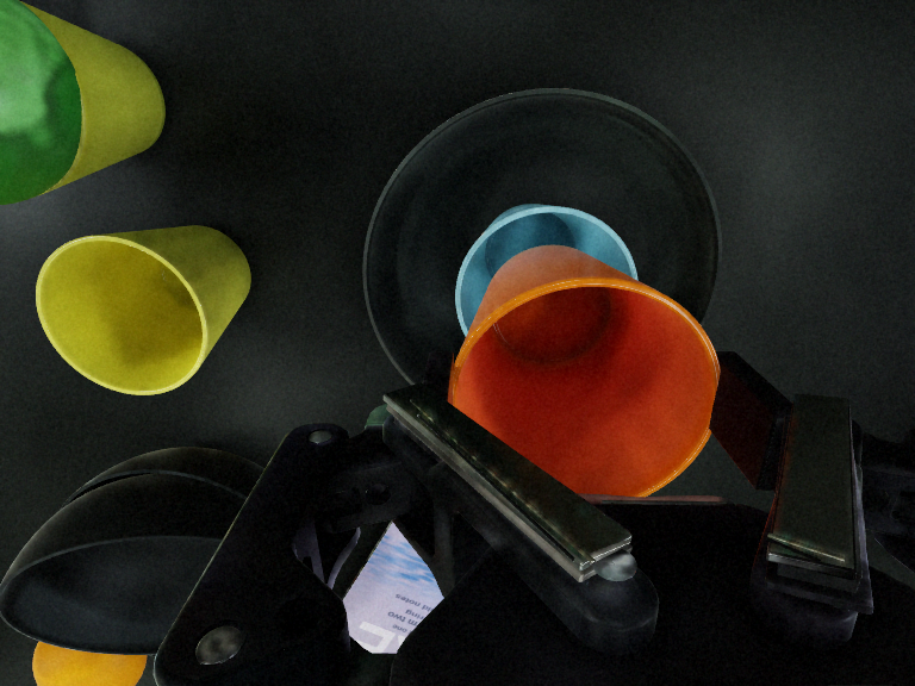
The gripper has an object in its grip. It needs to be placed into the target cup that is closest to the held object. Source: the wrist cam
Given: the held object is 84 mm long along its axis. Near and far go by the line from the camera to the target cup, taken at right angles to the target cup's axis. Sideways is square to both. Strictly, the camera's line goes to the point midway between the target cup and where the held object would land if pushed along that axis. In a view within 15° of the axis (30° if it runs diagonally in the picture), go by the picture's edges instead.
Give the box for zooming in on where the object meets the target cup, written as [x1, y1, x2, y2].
[410, 110, 690, 390]
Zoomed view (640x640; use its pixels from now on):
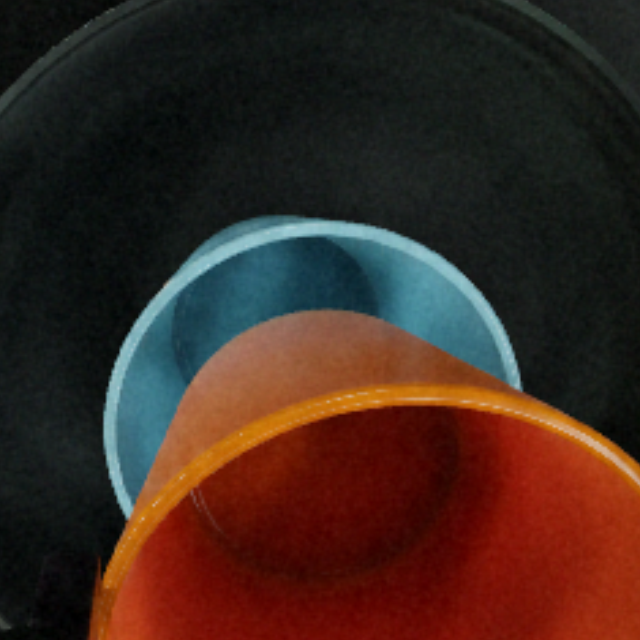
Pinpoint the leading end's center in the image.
(316, 450)
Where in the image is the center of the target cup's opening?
(311, 434)
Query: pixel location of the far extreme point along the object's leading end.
(360, 573)
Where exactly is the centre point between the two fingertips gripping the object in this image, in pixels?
(372, 592)
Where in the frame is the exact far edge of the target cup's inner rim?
(370, 599)
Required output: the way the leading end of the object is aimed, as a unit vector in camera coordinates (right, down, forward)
[0.04, -0.41, 0.91]
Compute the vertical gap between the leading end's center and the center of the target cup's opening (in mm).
1 mm
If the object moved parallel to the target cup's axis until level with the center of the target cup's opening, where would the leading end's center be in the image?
(315, 448)
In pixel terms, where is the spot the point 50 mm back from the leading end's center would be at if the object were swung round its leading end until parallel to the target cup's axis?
(355, 561)
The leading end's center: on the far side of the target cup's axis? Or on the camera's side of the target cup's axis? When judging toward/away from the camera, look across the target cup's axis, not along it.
far side
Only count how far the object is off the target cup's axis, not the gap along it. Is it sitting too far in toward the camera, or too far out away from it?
Too far out away from it
